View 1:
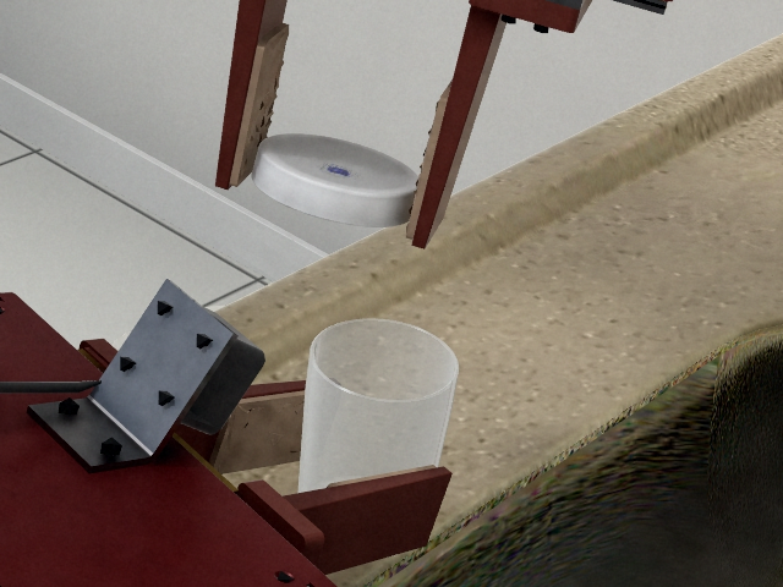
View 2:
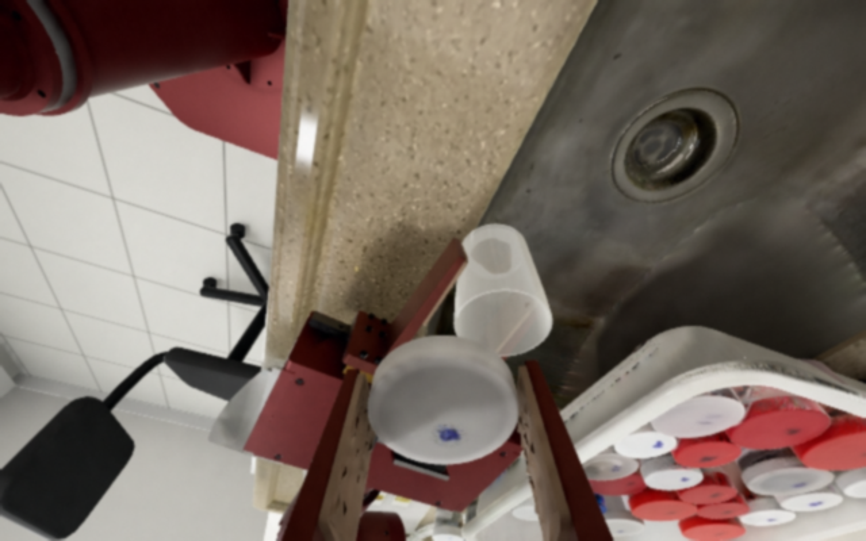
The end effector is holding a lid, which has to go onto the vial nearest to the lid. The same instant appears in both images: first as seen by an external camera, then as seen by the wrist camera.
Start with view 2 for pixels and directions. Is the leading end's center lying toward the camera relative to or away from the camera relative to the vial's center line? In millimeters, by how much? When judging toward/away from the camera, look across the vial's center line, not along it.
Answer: Toward, 12 mm
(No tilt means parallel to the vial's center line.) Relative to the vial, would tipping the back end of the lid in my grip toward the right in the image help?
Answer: No
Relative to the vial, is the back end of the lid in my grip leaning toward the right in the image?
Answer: Yes
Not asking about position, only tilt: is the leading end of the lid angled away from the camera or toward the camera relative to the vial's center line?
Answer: Away
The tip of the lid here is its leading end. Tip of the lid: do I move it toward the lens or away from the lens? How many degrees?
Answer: Toward the lens, 12.2°
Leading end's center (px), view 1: [333, 194]
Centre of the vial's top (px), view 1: [384, 357]
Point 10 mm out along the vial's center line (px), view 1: [389, 325]
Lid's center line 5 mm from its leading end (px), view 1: [337, 176]
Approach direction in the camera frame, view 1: [-0.12, 0.84, 0.53]
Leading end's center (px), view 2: [442, 392]
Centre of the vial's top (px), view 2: [502, 326]
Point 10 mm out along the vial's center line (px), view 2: [504, 345]
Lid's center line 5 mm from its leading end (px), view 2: [442, 405]
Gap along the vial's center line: 38 mm
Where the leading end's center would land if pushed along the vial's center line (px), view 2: [447, 306]
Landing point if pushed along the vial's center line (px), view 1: [318, 316]
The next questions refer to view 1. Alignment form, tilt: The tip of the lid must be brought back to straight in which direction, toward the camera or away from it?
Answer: The tip must be brought back 11.1° away from the camera.
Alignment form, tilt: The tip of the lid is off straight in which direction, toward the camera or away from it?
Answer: The tip is off straight by 11.1° toward the camera.
